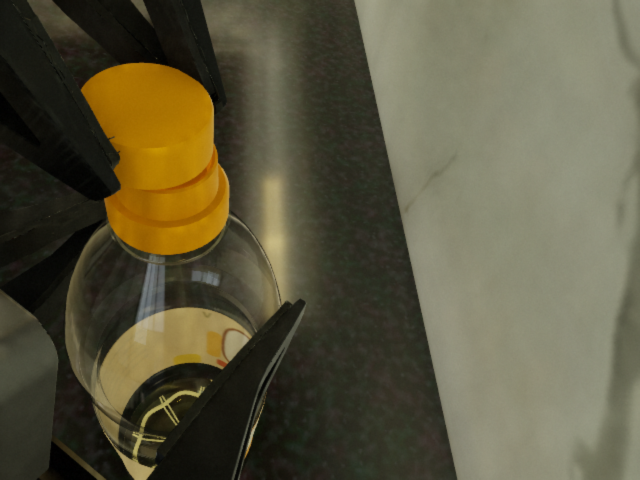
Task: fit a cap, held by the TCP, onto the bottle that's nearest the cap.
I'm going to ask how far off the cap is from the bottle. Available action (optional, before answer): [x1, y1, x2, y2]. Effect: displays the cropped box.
[10, 40, 250, 280]
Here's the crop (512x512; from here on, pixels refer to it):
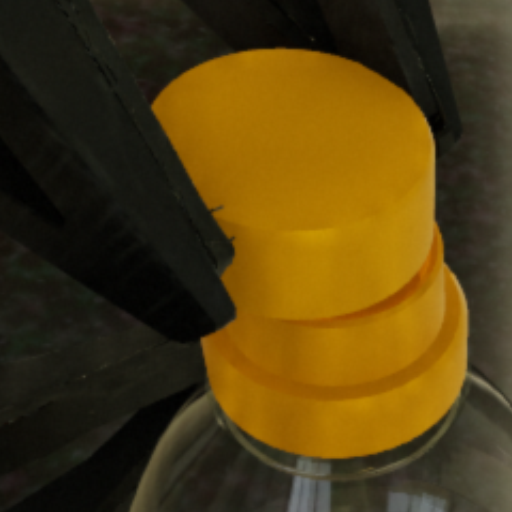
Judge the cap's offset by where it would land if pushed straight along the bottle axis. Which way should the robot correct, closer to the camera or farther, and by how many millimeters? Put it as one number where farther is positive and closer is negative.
-2 mm
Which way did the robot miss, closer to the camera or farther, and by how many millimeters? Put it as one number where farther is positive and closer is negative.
+2 mm
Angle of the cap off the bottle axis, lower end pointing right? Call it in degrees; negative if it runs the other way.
-0.6
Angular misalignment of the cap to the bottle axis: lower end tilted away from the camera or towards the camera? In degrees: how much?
Away, 0.8°
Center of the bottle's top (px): [331, 242]
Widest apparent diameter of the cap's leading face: 275 px
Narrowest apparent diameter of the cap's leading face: 186 px
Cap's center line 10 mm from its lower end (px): [293, 152]
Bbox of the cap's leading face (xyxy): [158, 134, 433, 321]
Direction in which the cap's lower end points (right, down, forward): [-0.20, 0.57, 0.80]
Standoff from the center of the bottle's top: 2 mm
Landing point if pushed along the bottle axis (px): [301, 232]
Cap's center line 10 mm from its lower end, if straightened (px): [292, 151]
